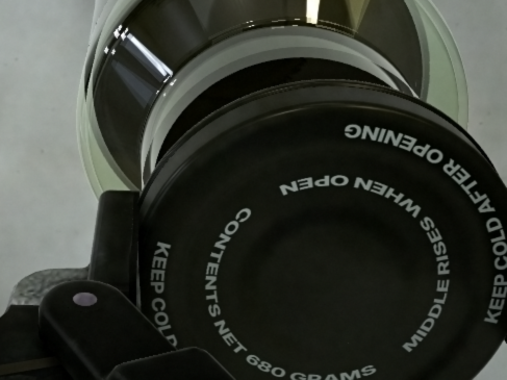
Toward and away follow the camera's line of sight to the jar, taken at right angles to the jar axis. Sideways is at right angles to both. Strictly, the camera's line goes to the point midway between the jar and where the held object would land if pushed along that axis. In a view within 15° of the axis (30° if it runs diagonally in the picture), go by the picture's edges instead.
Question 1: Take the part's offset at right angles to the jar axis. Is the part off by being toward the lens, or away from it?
Away from the lens, 2.9 mm.
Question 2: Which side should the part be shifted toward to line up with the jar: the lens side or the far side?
the lens side
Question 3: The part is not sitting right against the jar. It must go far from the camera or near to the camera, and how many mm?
Near to the camera, by 2.9 mm.
